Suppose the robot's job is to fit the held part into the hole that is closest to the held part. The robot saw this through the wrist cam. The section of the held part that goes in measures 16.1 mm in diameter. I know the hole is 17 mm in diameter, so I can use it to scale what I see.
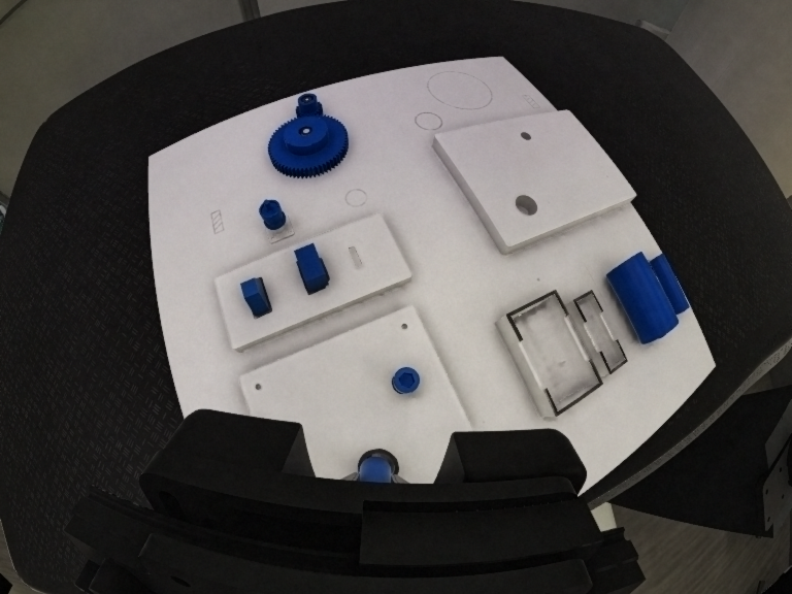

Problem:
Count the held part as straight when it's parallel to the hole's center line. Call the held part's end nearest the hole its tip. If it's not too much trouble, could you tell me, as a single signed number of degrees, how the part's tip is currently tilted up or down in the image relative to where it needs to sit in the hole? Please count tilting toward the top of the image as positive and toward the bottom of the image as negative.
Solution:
+12°
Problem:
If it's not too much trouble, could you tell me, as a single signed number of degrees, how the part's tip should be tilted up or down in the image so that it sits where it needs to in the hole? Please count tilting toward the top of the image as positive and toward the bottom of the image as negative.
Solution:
-12°
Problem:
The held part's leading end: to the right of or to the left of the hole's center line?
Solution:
Left
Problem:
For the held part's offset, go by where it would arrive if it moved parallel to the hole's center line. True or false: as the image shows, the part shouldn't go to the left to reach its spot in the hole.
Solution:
True
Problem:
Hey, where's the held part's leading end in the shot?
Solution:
(375, 470)
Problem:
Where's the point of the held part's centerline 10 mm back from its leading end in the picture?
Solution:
(375, 477)
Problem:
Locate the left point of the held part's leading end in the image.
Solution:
(359, 469)
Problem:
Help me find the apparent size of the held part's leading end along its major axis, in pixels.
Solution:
31
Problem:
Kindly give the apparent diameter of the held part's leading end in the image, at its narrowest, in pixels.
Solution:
27
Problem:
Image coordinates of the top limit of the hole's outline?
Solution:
(378, 453)
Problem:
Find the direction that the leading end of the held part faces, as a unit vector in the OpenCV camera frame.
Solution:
[-0.04, 0.12, 0.99]
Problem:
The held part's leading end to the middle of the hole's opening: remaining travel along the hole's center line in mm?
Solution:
Unclear when looking along the axis: about 0 to 12 mm. A side view would settle it.
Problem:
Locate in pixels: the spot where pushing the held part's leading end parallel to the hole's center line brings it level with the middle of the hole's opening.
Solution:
(375, 468)
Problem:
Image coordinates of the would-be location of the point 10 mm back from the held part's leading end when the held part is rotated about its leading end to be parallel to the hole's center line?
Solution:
(375, 473)
